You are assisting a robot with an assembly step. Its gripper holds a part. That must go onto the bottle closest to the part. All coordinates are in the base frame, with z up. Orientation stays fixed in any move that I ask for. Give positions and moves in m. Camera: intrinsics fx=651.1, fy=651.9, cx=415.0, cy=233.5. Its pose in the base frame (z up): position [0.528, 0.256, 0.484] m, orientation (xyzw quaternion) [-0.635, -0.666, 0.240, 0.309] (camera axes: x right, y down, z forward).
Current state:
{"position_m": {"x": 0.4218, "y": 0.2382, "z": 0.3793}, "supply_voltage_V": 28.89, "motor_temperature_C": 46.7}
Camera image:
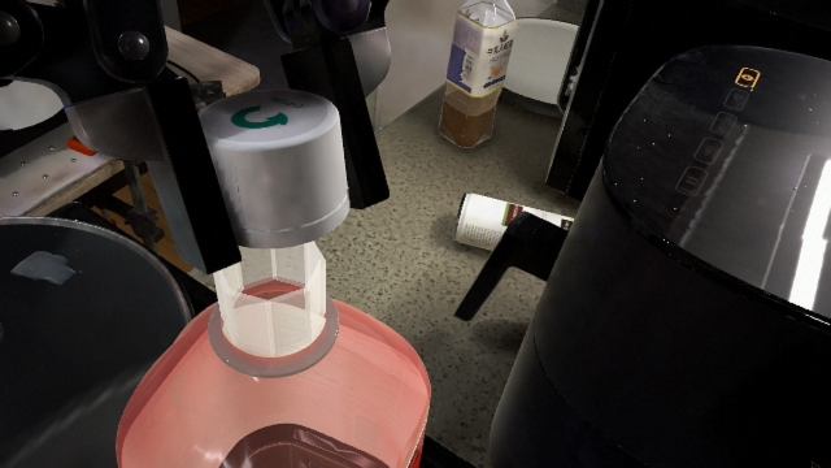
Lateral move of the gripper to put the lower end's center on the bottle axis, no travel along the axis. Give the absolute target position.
{"x": 0.4253, "y": 0.2357, "z": 0.3793}
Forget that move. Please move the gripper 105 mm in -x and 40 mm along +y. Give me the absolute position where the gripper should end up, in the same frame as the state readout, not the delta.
{"x": 0.3168, "y": 0.2782, "z": 0.3793}
